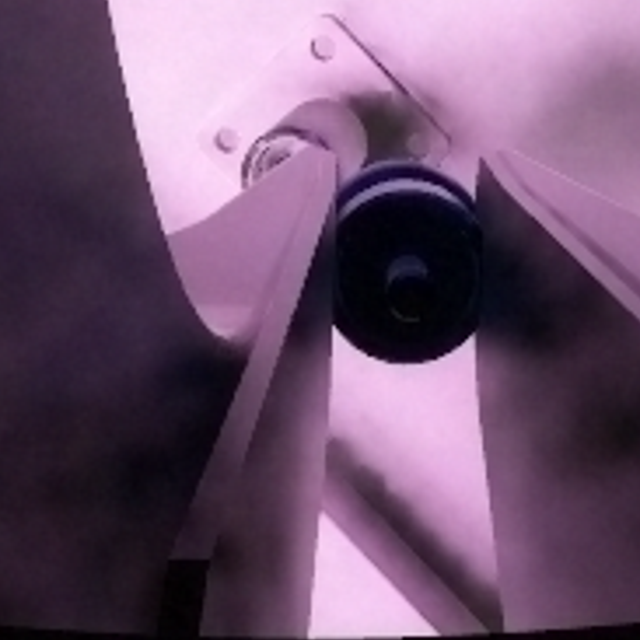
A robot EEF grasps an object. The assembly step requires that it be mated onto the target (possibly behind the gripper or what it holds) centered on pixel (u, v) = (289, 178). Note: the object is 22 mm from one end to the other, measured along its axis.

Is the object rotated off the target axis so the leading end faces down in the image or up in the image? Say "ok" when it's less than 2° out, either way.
down
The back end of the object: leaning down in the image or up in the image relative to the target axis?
up
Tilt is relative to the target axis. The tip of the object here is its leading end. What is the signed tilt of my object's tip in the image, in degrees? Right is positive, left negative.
-10°
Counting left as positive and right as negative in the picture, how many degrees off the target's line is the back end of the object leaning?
-10°
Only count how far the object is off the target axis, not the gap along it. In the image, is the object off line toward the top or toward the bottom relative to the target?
Toward the bottom
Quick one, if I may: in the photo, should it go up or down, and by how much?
Up, 4.3 mm
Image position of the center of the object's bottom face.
[400, 244]
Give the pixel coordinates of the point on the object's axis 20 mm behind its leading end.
[410, 292]
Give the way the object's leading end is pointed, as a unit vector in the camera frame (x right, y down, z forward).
[-0.07, 0.02, 1.00]
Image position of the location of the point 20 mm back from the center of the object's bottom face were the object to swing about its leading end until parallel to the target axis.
[361, 316]
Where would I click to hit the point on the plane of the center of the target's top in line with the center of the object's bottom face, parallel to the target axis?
[407, 232]
